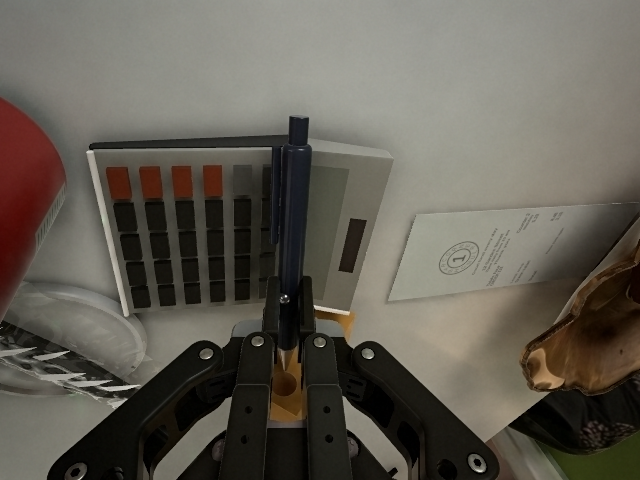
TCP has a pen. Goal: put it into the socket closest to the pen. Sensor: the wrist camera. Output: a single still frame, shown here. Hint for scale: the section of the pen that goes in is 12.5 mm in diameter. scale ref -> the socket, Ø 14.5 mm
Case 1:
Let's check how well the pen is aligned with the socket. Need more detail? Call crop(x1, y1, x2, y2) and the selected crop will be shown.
crop(220, 310, 340, 430)
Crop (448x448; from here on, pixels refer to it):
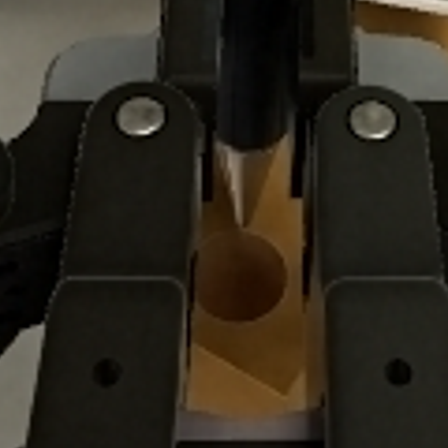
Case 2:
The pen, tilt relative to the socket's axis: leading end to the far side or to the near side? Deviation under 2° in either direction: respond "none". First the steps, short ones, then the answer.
If it were straight, the pen would be seen about 32° from end-on
It's seen about 44° from end-on
Its rear end leans 44 - 32 = 12° to the far side, so its leading end points to the near side
Answer: Near side
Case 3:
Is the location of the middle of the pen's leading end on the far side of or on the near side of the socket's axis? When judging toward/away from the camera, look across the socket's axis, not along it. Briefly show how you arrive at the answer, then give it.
Leading end at (243,223), socket at (238,276)
Gap along the axis ≈ 1.0 mm
Pushed straight in, it lands at (243,227)
Its miss has a component of 48.6 px to the far side
Scale that way ≈ 6.12 px/mm
Offset = 48.6 / 6.12 = 7.9 mm
Answer: Far side
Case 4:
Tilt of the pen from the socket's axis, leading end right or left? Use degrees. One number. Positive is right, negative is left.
2
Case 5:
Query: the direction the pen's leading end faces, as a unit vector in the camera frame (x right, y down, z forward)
[-0.08, 0.89, 0.44]
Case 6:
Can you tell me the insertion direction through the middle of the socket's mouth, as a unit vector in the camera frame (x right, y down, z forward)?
[-0.11, 0.78, 0.61]
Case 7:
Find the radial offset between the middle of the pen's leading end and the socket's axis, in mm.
7.9 mm
